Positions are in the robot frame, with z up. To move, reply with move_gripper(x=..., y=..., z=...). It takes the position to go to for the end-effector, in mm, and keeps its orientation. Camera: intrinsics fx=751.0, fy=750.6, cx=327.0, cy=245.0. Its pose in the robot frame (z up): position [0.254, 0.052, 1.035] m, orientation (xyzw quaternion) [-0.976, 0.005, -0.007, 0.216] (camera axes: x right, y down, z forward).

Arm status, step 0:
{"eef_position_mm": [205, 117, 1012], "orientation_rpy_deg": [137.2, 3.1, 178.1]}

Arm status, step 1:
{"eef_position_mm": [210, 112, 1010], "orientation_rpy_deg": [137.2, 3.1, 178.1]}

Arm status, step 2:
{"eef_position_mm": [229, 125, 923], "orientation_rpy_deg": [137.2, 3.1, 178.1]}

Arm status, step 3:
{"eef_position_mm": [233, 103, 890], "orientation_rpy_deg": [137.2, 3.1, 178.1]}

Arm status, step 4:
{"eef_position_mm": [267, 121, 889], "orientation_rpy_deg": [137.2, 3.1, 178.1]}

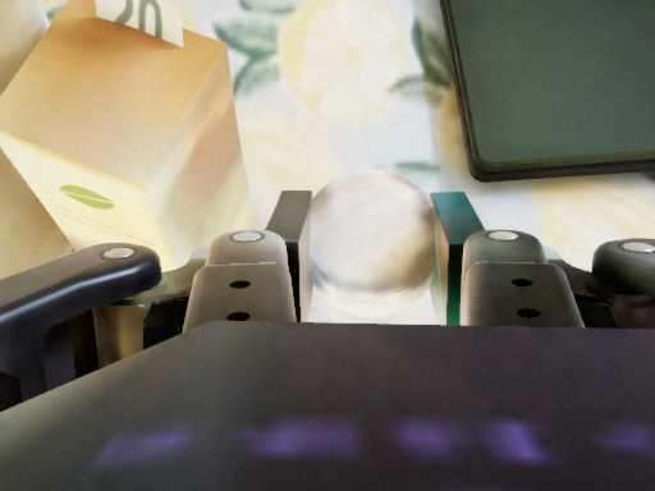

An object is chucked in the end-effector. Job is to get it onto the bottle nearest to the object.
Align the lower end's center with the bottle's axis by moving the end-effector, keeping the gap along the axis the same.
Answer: move_gripper(x=268, y=116, z=889)

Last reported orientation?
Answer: [137.2, 3.1, 178.1]
